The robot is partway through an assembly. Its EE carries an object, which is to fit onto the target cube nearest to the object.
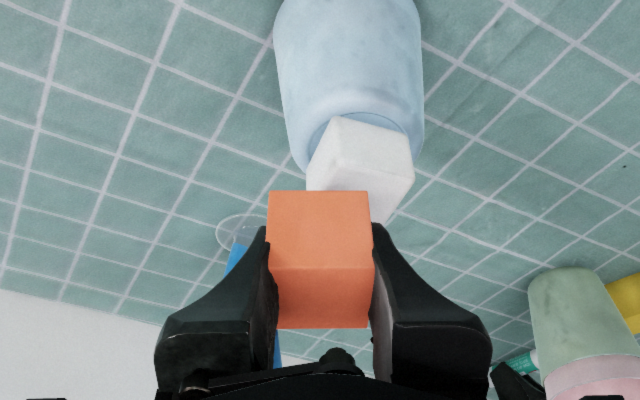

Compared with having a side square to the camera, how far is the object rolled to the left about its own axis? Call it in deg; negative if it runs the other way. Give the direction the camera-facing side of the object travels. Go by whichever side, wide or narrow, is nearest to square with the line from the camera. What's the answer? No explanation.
-1.4
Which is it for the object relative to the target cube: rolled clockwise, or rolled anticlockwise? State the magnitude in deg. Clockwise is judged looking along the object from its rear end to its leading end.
Anticlockwise, 19.1°
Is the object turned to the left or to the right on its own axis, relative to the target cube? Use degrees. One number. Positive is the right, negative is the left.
-19.1
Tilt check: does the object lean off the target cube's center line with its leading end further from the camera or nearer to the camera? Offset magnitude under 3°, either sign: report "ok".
Further
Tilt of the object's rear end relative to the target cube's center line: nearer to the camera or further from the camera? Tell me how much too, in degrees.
Nearer, 4.5°
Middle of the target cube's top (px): (359, 200)
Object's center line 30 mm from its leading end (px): (318, 288)
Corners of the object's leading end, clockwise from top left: (268, 189), (367, 189), (361, 253), (273, 253)
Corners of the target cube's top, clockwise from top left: (336, 162), (417, 181), (380, 232), (306, 217)
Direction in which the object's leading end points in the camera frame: [-0.01, -0.71, 0.71]
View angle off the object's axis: 47.2°
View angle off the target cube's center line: 49.6°
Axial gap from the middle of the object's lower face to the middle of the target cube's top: 10.8 mm
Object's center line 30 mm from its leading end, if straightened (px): (319, 292)
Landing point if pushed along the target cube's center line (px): (317, 201)
